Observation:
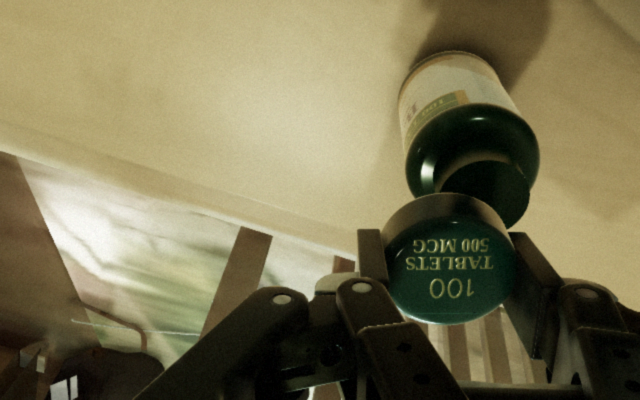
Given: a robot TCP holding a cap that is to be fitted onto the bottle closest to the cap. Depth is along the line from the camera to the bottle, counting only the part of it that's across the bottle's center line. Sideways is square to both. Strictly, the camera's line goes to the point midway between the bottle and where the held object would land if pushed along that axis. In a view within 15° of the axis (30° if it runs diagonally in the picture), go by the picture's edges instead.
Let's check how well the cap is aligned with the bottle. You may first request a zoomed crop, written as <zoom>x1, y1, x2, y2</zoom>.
<zoom>290, 70, 570, 350</zoom>
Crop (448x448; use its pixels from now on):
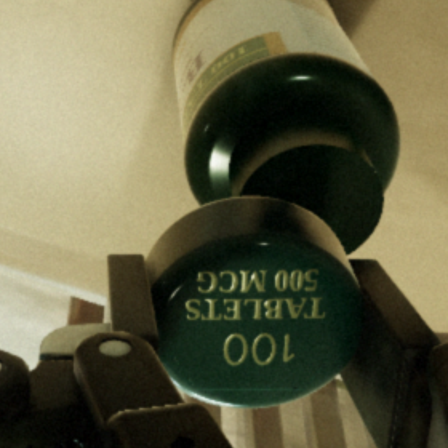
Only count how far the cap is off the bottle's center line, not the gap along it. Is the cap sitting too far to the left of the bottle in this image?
Yes
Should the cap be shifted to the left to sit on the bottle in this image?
No
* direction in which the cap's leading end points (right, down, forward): [0.08, -0.52, 0.85]
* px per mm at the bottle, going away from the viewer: 3.9
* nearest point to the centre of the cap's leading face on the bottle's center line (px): (332, 272)
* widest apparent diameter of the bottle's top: 149 px
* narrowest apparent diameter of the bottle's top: 120 px
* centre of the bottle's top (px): (309, 208)
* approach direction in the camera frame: [0.09, -0.51, 0.86]
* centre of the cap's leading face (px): (242, 281)
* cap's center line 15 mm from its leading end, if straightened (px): (252, 330)
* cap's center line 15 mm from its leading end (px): (252, 331)
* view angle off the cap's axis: 37°
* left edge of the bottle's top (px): (238, 226)
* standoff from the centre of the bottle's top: 24 mm
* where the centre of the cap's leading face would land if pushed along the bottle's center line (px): (230, 217)
